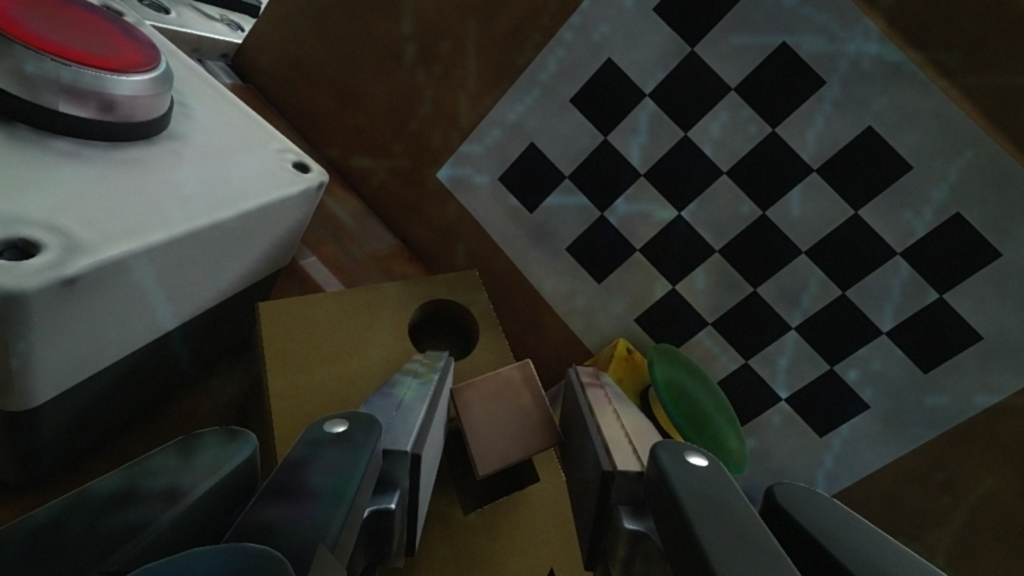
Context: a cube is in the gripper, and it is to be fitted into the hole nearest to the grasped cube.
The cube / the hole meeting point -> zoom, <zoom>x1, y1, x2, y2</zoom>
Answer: <zoom>330, 286, 620, 576</zoom>
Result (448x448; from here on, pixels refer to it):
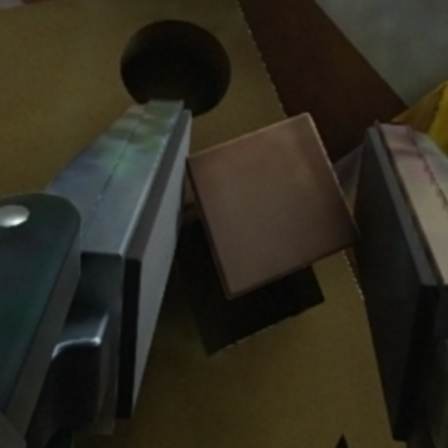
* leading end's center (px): [263, 216]
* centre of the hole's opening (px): [245, 260]
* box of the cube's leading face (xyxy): [189, 142, 339, 301]
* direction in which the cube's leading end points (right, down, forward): [-0.09, 0.45, 0.89]
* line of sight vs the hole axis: 18.9°
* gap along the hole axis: 3.9 mm
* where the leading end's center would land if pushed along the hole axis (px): [256, 222]
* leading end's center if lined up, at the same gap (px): [252, 255]
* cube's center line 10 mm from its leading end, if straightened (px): [281, 199]

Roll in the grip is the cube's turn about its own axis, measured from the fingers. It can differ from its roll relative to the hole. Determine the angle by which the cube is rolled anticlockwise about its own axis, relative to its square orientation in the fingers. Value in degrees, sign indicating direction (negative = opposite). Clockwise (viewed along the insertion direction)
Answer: 26.1

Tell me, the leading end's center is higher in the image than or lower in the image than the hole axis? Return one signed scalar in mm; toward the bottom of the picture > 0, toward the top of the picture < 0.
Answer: -6.3

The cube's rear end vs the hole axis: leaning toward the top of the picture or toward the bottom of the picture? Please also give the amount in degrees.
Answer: down, 7.9°

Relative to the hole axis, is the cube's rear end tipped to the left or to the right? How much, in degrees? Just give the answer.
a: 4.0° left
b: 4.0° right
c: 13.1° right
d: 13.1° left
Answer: d

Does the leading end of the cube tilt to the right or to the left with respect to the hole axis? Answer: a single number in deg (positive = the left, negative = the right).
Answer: -13.1

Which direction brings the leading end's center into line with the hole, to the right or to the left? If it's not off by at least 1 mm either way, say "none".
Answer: left

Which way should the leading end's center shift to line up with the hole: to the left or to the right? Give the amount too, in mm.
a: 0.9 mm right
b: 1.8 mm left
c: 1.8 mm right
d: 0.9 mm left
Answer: b
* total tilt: 15.4°
